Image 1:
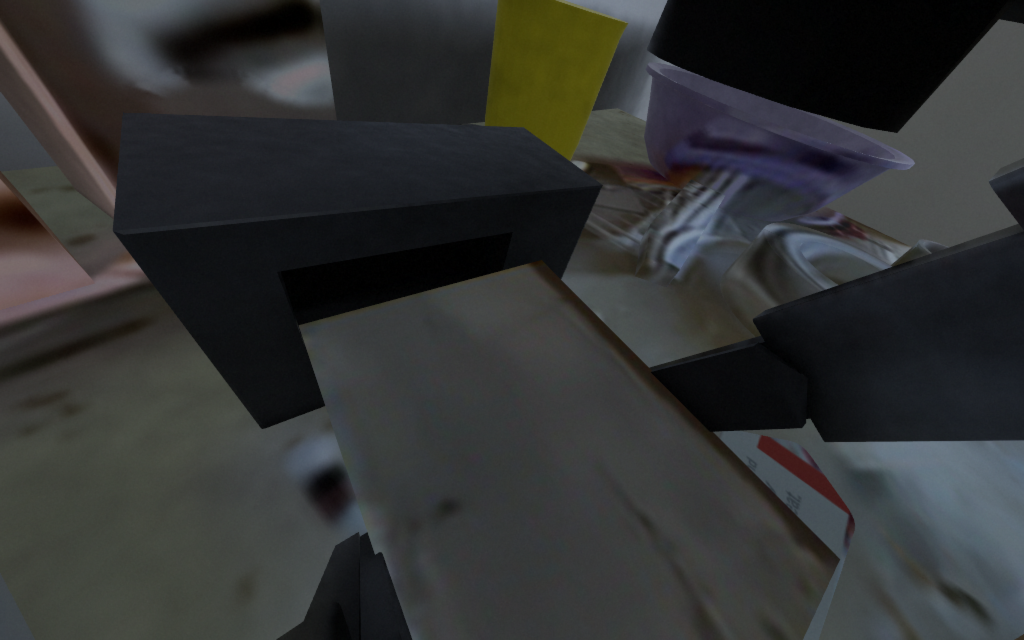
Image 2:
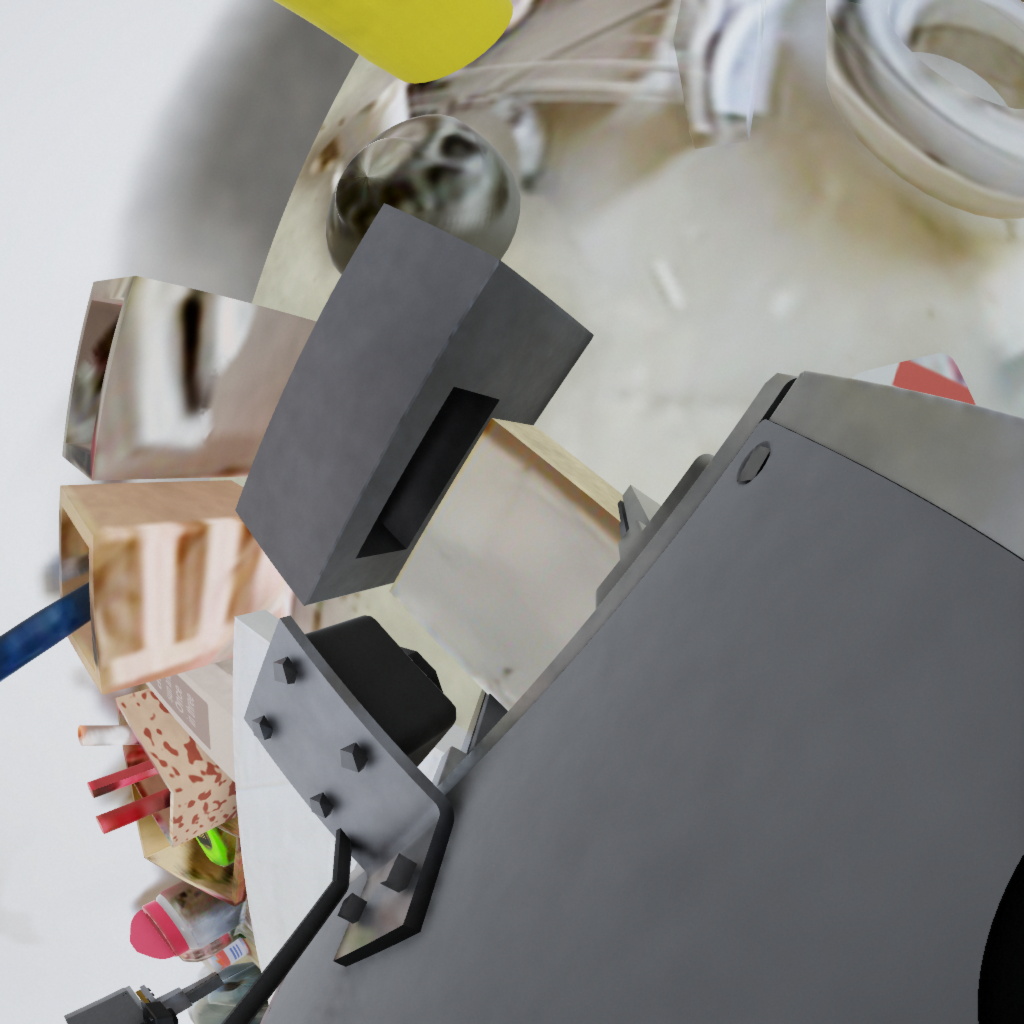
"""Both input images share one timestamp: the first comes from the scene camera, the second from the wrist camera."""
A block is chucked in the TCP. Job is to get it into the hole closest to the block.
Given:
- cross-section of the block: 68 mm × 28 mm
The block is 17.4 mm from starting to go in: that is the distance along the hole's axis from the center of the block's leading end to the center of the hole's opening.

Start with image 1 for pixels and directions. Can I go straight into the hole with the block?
No. Shift the block 1 mm left. Then slide it straight in.

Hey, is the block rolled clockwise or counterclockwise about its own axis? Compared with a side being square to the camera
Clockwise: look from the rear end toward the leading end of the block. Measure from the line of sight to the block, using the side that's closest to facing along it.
clockwise
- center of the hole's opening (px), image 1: (416, 285)
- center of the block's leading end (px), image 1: (441, 321)
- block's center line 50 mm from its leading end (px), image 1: (540, 474)
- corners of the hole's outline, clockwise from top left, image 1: (277, 271), (512, 232), (496, 292), (304, 346)
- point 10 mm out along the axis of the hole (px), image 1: (429, 305)
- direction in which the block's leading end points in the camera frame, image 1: [-0.55, -0.68, 0.48]
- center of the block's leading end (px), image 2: (460, 508)
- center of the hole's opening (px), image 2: (426, 478)
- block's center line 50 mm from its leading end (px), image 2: (574, 612)
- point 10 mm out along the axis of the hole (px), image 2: (445, 496)
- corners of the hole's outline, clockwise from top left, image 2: (453, 386), (500, 399), (406, 549), (355, 558)
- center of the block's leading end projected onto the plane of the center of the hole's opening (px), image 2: (426, 477)
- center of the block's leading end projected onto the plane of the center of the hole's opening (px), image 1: (418, 283)
